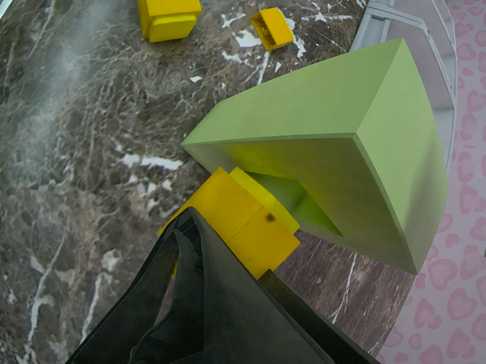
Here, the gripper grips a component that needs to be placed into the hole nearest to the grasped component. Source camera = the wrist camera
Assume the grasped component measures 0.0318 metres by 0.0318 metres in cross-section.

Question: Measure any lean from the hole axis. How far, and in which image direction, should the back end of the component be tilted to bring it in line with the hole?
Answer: 7.6° to the right
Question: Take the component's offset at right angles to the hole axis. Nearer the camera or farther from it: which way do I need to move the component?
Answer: Farther from it.
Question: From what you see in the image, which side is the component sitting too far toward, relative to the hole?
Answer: The left
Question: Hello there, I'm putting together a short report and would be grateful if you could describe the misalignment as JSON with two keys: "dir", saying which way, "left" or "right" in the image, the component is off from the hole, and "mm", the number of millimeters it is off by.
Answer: {"dir": "left", "mm": 9.2}
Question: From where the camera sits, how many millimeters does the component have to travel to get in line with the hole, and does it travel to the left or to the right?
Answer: 9.2 mm, to the right
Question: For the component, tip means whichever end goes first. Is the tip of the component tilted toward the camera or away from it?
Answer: toward
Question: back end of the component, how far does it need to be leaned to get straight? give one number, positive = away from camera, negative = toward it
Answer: -8.8°
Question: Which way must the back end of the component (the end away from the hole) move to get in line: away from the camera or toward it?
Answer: Toward it
